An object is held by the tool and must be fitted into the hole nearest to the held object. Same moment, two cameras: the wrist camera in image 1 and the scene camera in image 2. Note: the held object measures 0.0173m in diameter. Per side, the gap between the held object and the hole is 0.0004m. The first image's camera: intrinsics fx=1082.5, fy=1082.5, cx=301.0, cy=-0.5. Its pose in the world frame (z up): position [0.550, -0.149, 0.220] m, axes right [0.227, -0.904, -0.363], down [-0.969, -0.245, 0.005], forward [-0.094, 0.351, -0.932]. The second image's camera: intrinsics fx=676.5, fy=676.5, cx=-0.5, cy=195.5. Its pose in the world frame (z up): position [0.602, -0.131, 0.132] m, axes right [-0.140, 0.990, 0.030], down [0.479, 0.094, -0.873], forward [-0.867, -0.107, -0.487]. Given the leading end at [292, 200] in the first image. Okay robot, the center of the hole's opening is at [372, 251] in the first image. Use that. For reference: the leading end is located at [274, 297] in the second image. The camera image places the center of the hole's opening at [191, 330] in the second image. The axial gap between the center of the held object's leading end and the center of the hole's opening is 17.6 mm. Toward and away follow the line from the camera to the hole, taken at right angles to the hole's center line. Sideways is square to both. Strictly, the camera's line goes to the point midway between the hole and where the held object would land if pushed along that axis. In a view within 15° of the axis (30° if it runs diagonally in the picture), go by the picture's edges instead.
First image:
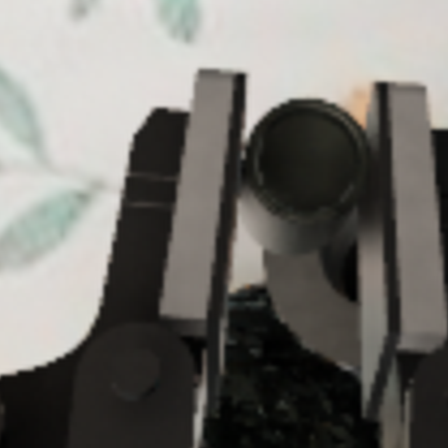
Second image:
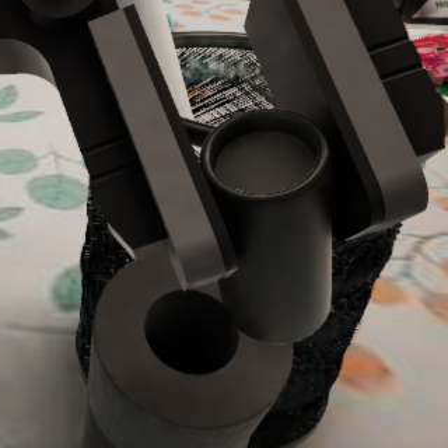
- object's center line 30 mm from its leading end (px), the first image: [303, 171]
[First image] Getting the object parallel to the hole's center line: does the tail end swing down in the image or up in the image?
up
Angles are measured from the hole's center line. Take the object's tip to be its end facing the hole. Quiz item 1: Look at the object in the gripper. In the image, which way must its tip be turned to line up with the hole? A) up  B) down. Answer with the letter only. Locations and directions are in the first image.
B
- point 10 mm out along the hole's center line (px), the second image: [199, 306]
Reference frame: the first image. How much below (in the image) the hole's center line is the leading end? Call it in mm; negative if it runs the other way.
-5.1
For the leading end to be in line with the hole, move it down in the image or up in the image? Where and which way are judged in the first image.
down
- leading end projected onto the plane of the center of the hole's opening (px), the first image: [312, 223]
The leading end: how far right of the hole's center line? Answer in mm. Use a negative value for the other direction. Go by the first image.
-10.2
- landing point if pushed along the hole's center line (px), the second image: [251, 341]
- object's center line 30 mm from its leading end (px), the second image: [266, 194]
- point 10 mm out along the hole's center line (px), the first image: [363, 240]
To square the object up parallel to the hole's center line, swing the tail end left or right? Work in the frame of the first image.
left
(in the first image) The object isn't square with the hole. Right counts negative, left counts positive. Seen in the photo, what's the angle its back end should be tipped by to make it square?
15°
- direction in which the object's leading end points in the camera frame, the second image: [0.34, 0.59, 0.73]
